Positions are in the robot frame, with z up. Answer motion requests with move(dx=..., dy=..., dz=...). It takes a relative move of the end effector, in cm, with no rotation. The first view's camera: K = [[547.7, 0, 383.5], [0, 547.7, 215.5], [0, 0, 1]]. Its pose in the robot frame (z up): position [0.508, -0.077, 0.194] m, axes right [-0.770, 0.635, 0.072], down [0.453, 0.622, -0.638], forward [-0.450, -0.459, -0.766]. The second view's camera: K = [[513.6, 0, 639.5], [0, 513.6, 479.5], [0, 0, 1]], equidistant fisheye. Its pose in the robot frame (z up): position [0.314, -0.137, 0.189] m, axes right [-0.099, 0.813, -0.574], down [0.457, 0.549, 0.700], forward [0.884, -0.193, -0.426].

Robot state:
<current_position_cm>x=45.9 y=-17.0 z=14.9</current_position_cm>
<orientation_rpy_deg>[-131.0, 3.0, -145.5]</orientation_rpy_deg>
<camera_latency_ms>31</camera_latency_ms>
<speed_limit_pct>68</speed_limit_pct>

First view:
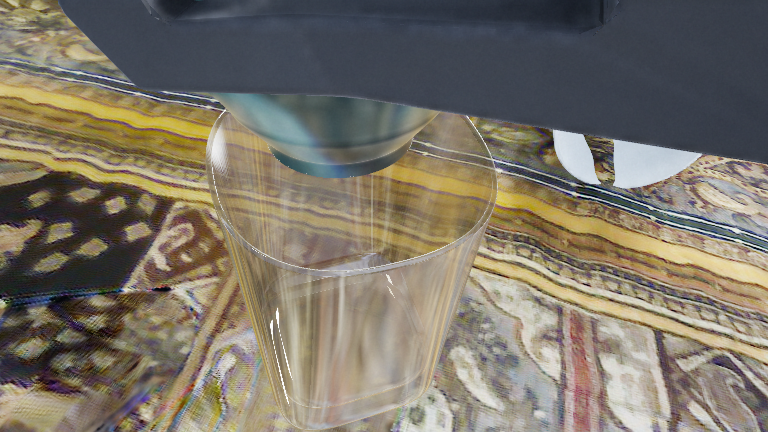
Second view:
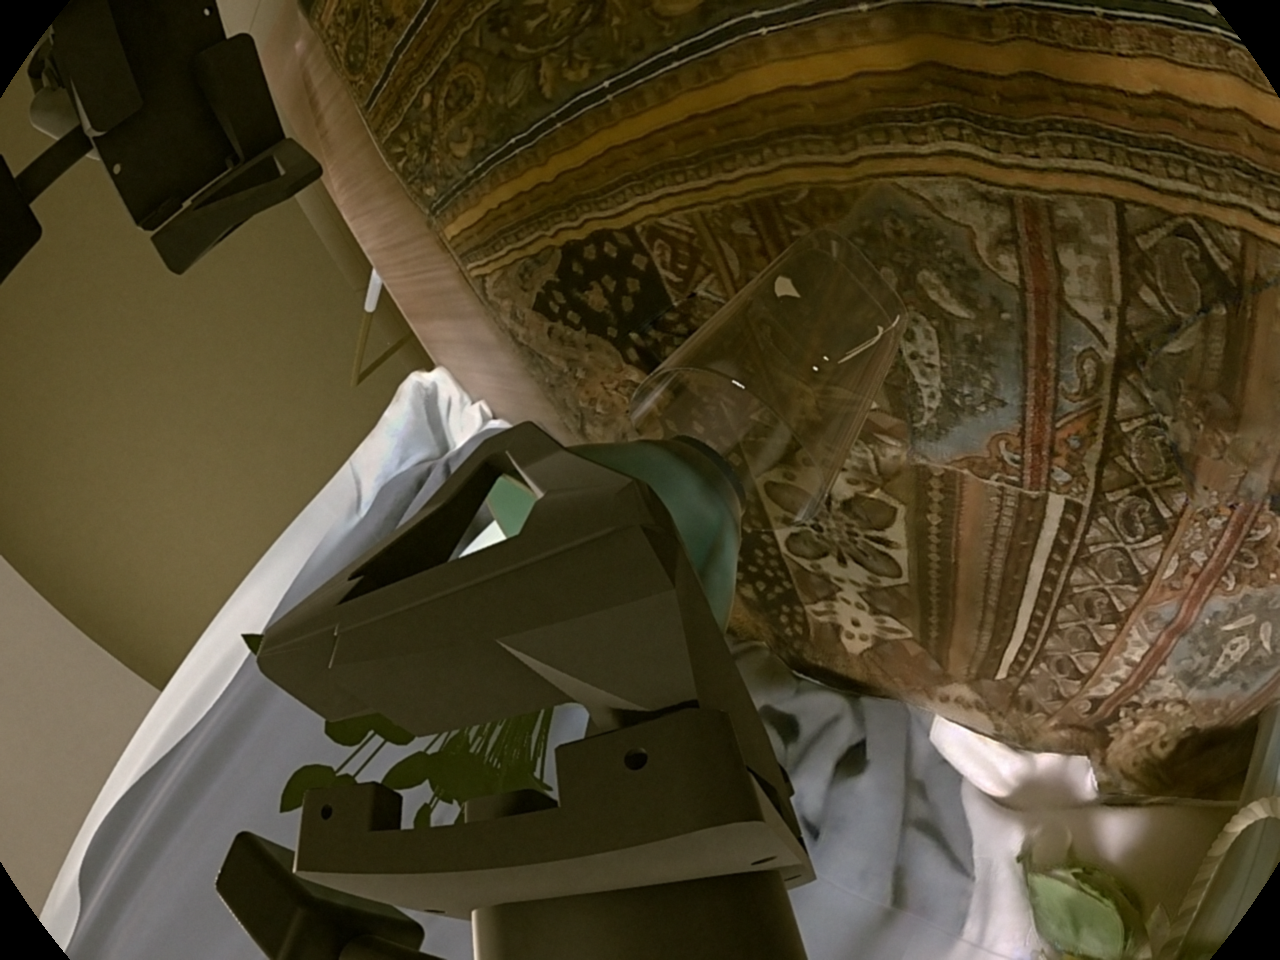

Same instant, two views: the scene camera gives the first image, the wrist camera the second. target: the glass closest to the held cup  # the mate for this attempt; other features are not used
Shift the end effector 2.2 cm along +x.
move(dx=2.2, dy=0.0, dz=0.0)

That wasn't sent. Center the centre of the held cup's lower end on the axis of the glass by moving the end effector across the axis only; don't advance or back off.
move(dx=-0.3, dy=0.1, dz=0.0)

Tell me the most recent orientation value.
[-131.0, 3.0, -145.5]
